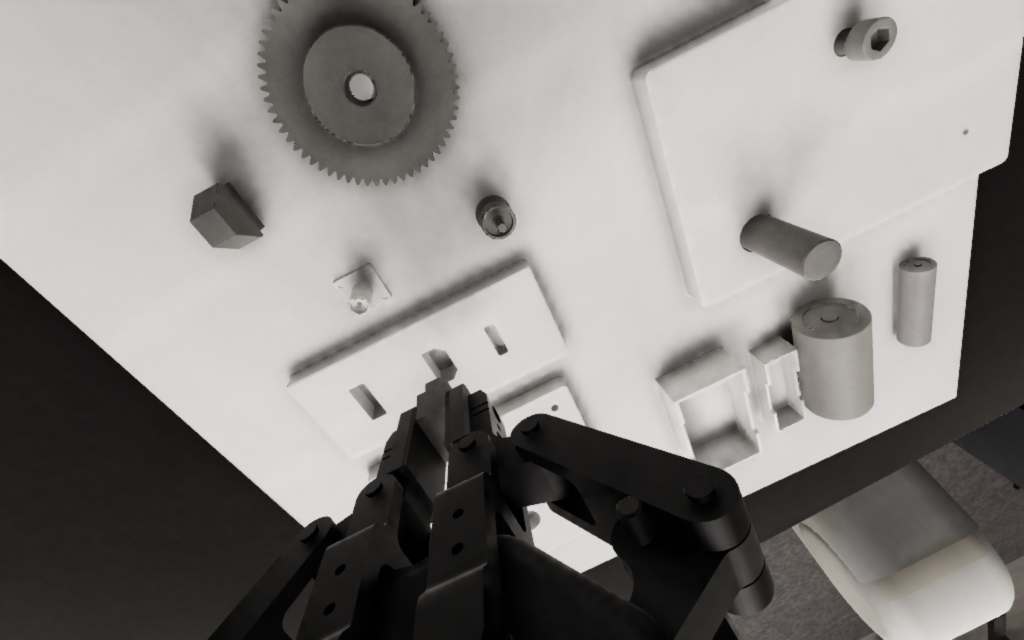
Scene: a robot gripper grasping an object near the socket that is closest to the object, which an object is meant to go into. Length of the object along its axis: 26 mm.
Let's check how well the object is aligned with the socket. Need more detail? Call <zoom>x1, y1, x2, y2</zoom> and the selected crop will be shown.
<zoom>380, 310, 500, 430</zoom>
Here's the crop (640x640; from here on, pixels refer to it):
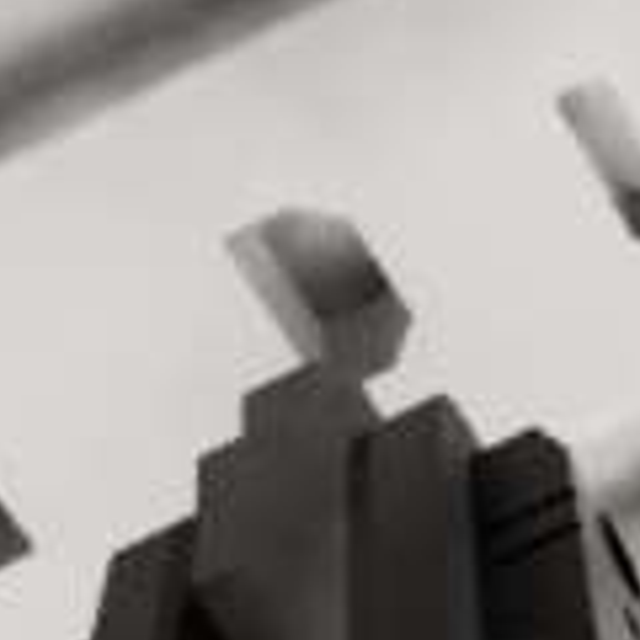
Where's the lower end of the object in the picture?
(343, 454)
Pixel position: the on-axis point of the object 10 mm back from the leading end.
(346, 529)
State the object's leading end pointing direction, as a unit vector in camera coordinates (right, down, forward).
[-0.16, -0.38, 0.91]
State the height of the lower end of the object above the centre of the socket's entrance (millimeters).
25 mm
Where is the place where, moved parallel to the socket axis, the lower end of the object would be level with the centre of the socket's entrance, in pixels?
(326, 278)
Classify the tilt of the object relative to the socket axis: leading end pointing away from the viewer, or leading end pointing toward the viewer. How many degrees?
Away, 5°
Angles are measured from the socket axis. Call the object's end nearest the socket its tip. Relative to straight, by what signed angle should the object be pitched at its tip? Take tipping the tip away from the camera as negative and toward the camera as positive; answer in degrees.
+5°
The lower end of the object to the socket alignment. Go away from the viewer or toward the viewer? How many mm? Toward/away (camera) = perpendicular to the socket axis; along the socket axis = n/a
Away, 2 mm
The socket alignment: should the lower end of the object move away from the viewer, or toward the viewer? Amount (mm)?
Away, 2 mm
